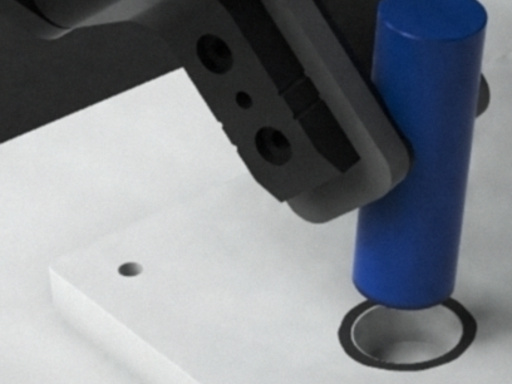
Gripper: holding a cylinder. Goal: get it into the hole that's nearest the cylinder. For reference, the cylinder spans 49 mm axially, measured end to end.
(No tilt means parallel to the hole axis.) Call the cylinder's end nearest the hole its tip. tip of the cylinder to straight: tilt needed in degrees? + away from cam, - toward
-2°
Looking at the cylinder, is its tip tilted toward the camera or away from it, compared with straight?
away
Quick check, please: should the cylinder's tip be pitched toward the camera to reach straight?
Yes
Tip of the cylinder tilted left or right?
Left
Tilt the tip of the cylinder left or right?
Right
